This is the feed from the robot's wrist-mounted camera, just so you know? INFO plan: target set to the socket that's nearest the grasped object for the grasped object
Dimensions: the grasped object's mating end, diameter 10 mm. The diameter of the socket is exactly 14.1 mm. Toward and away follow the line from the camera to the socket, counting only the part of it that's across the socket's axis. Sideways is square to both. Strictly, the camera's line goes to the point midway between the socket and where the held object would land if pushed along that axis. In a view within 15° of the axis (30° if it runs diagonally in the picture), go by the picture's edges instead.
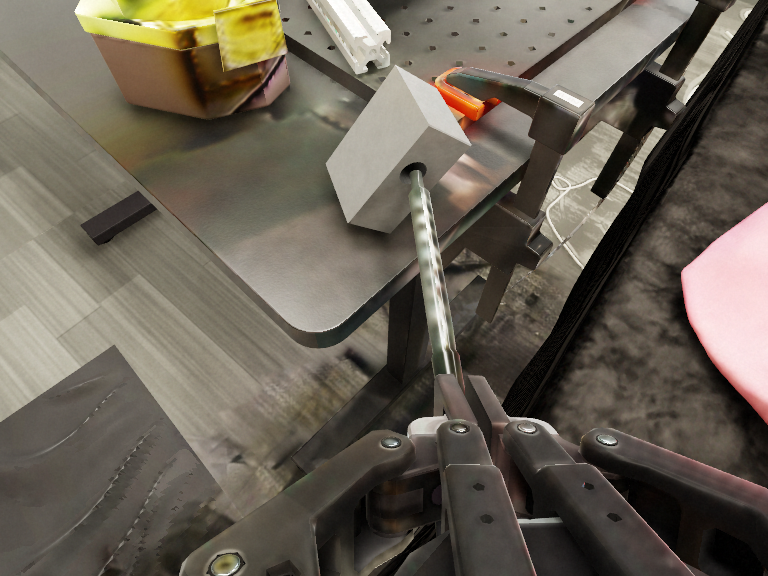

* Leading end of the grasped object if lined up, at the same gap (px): [413, 174]
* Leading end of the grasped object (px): [415, 174]
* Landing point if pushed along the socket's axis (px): [414, 172]
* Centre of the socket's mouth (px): [413, 173]
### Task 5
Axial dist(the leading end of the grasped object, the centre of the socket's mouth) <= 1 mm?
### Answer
Yes
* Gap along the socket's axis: 0.9 mm
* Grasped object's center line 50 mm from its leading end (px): [429, 260]
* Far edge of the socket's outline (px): [417, 181]
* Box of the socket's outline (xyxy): [399, 162, 426, 184]
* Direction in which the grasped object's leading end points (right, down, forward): [-0.09, -0.87, 0.48]
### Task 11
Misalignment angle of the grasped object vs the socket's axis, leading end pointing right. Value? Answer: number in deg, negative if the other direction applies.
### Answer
13.1
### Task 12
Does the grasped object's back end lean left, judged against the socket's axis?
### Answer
Yes
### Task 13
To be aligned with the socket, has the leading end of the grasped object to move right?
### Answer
No
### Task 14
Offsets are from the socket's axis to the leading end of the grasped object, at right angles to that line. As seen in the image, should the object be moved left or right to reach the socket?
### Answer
Left
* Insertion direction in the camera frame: [-0.31, -0.81, 0.50]
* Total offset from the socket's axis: 1.0 mm
